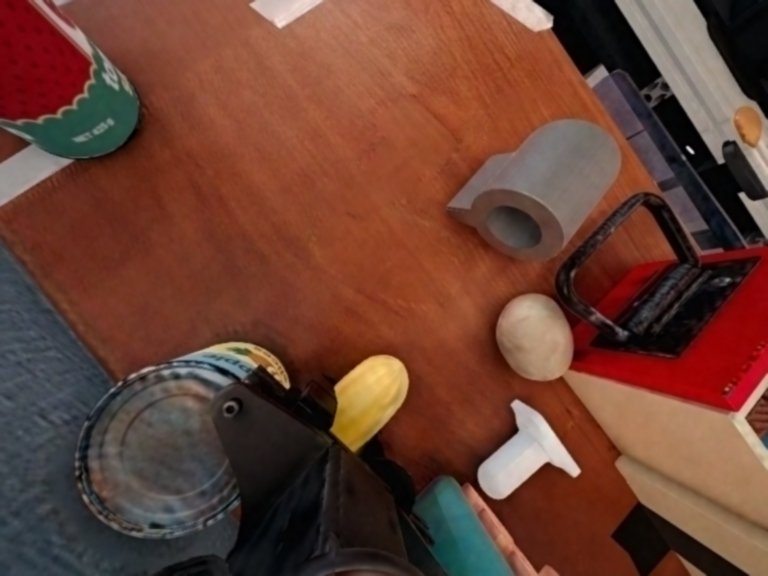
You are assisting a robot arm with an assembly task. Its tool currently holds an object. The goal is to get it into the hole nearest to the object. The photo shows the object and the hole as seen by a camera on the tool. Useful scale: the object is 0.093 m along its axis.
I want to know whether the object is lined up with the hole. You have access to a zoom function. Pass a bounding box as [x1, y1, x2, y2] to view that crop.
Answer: [200, 140, 630, 570]
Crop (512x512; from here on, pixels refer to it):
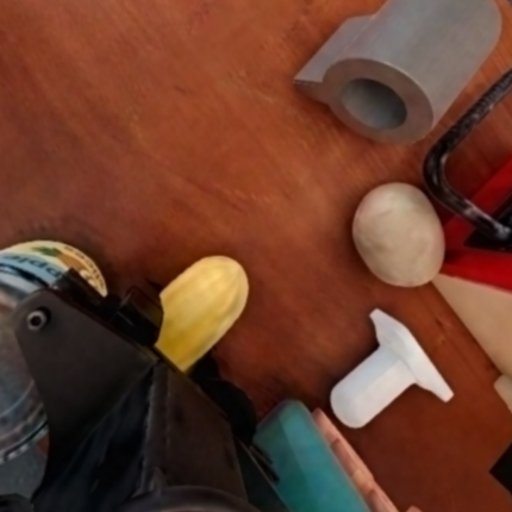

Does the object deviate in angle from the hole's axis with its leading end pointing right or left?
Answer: Right

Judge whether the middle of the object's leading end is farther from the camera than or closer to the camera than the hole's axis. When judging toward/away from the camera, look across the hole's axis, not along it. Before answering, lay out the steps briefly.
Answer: Leading end at (239, 266), hole at (371, 105)
Gap along the axis ≈ 96.9 mm
Pushed straight in, it lands at (374, 102)
Its miss has a component of 4.1 px closer to the camera
Scale that way ≈ 1.41 px/mm
Offset = 4.1 / 1.41 = 2.9 mm
Answer: Closer

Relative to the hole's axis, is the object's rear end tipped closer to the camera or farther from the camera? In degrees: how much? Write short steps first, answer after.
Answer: If it were straight, the object would be seen about 91° from end-on
It's seen about 112° from end-on
Its rear end leans 112 - 91 = 21° farther from the camera, so its leading end points closer to the camera
Answer: 21 deg farther
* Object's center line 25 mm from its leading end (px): (199, 304)
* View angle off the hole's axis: 54 deg
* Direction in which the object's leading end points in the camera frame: [0.67, -0.71, -0.22]
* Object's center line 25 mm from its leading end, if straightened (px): (198, 316)
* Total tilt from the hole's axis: 22 deg
